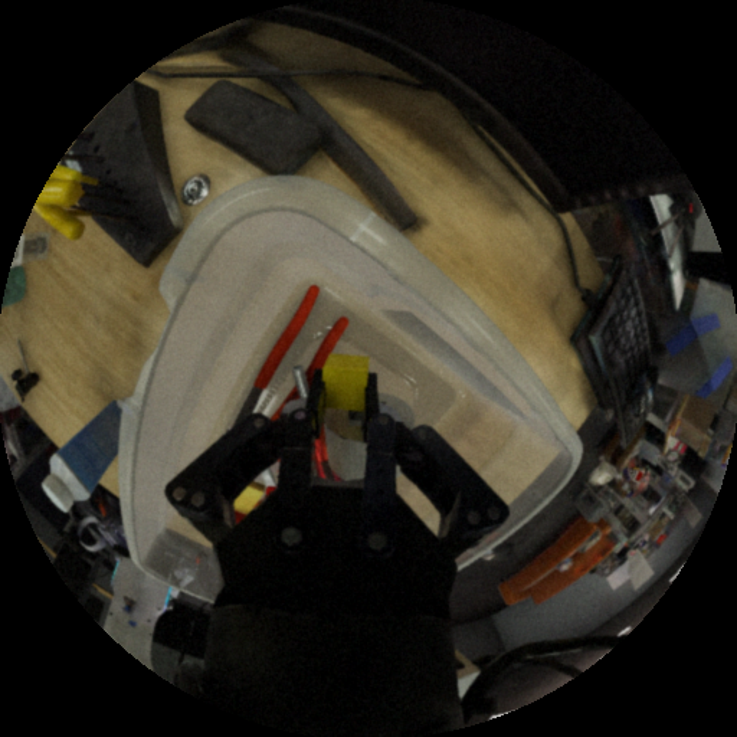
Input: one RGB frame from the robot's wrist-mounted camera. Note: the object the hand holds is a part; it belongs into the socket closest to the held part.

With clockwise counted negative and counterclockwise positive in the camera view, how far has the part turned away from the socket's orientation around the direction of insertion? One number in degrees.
-7°
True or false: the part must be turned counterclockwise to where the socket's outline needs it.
True
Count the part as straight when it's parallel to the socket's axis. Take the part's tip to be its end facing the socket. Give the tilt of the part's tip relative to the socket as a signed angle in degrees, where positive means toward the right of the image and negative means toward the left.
-5°
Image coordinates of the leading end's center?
x=345, y=399
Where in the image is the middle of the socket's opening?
x=368, y=413
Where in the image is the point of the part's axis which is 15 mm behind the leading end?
x=346, y=377
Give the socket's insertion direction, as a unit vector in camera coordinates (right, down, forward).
[0.00, 0.92, 0.39]
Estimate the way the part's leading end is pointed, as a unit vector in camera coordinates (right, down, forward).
[-0.09, 0.93, 0.37]
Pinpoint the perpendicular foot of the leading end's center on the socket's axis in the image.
x=368, y=399
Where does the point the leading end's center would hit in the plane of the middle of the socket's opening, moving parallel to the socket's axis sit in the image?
x=346, y=413
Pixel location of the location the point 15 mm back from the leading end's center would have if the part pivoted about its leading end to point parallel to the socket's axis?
x=344, y=377
